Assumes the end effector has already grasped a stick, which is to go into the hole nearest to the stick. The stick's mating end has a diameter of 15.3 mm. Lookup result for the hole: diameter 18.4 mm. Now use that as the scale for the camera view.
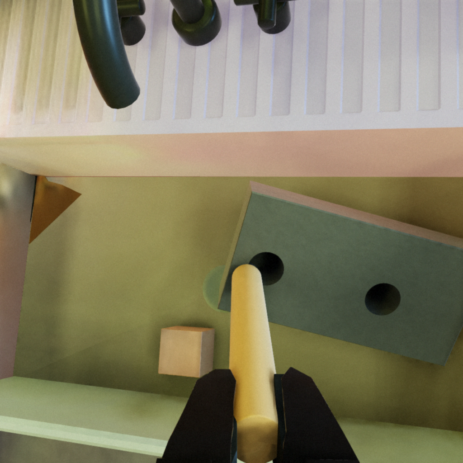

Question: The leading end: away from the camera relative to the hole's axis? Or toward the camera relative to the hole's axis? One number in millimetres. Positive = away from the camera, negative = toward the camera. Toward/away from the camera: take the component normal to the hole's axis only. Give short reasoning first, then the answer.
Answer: Leading end at (246, 277), hole at (265, 268)
Gap along the axis ≈ 2.3 mm
Pushed straight in, it lands at (246, 276)
Its miss has a component of 5.0 px away from the camera
Scale that way ≈ 1.83 px/mm
Offset = 5.0 / 1.83 = 2.7 mm
=> +2.7

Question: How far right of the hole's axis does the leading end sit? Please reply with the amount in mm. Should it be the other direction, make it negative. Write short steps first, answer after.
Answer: Leading end at (246, 277), hole at (265, 268)
Gap along the axis ≈ 2.3 mm
Pushed straight in, it lands at (246, 276)
Its miss has a component of 20.1 px left
Scale that way ≈ 1.96 px/mm
Offset = 20.1 / 1.96 = 10.3 mm
=> -10.3

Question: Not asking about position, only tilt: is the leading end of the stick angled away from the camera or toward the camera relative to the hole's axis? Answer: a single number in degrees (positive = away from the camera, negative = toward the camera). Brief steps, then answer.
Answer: If it were straight, the stick would be seen about 22° from end-on
It's seen about 21° from end-on
Its back end leans 22 - 21 = 1° toward the camera, so its leading end points away from the camera
=> +1

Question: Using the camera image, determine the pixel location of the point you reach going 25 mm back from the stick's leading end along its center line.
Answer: (248, 297)

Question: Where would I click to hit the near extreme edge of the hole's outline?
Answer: (264, 251)

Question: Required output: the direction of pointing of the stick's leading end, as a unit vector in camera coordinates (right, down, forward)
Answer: [0.00, -0.26, 0.97]

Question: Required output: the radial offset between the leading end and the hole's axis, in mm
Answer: 10.6
